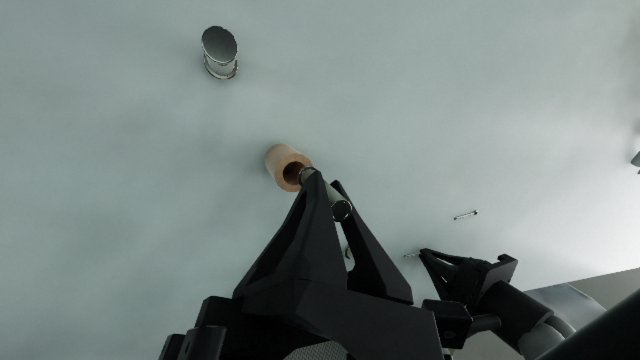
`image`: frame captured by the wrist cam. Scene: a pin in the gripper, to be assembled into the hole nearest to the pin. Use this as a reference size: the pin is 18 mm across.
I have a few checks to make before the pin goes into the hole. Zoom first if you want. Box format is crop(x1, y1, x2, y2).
crop(260, 130, 360, 230)
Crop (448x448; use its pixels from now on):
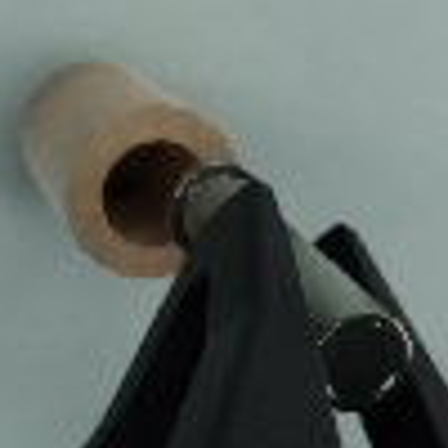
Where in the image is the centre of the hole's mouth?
[156, 194]
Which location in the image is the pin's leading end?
[216, 209]
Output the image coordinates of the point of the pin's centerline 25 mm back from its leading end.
[261, 257]
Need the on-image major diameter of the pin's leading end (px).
105
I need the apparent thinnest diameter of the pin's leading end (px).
96
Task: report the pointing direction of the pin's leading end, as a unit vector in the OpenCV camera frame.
[-0.32, -0.30, 0.90]
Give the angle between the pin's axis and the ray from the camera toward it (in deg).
22.9
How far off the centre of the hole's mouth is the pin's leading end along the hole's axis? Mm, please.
12.8 mm
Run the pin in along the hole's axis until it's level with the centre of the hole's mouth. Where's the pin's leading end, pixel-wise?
[193, 189]
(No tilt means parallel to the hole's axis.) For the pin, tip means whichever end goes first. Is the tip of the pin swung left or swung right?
It's swung right.
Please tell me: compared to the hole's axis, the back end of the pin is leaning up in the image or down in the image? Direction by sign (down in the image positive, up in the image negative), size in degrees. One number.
-0.6
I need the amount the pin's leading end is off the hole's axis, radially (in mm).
6.8
